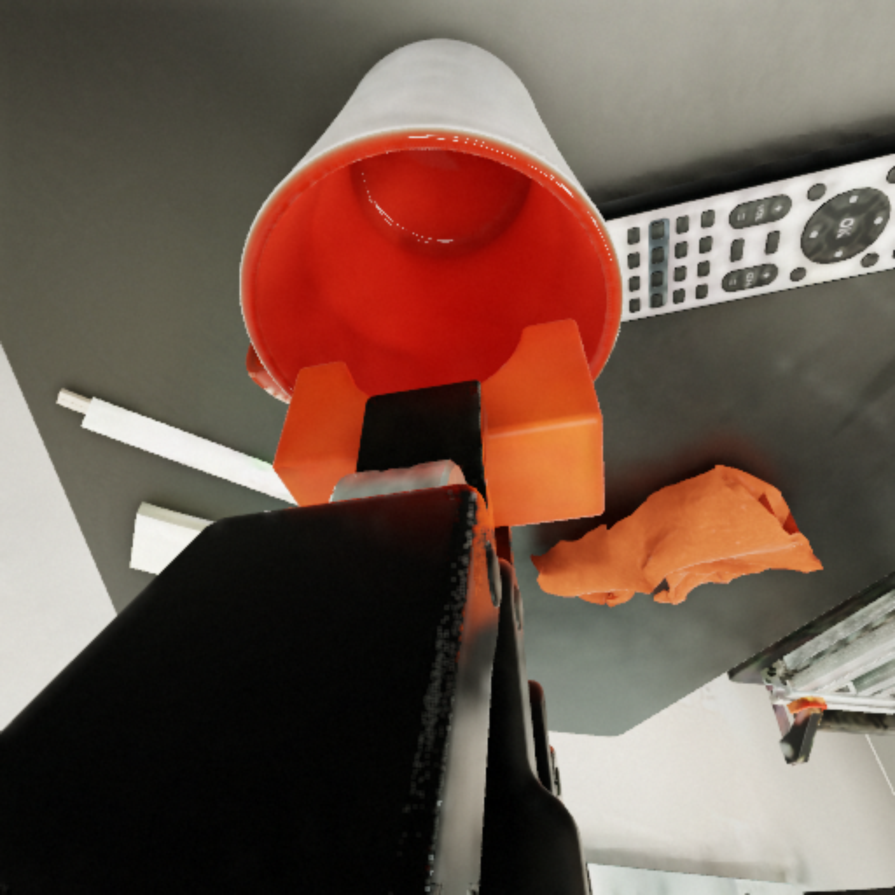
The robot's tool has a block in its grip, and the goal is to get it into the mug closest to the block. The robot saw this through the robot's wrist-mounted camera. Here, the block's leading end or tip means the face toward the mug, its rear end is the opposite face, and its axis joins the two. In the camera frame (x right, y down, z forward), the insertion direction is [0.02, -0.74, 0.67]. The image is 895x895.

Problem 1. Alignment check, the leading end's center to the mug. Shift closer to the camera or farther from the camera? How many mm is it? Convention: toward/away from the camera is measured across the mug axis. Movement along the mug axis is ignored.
Closer, 5.9 mm

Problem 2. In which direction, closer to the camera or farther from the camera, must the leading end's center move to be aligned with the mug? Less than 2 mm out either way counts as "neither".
Closer

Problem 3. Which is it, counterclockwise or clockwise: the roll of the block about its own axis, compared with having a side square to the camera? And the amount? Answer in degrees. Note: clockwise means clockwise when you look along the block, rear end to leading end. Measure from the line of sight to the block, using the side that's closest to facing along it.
Counterclockwise, 13°

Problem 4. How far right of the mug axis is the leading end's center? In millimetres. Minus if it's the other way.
3.9

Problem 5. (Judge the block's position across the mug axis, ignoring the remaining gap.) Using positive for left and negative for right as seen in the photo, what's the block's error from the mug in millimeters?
-3.9 mm

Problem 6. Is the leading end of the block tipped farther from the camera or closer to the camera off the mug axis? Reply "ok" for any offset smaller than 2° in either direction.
ok
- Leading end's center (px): x=445, y=392
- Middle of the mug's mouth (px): x=431, y=333
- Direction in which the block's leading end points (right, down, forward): [0.00, -0.73, 0.68]
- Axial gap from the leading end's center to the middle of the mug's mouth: 14.3 mm
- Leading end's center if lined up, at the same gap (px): x=429, y=371
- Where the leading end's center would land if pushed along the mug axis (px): x=446, y=353
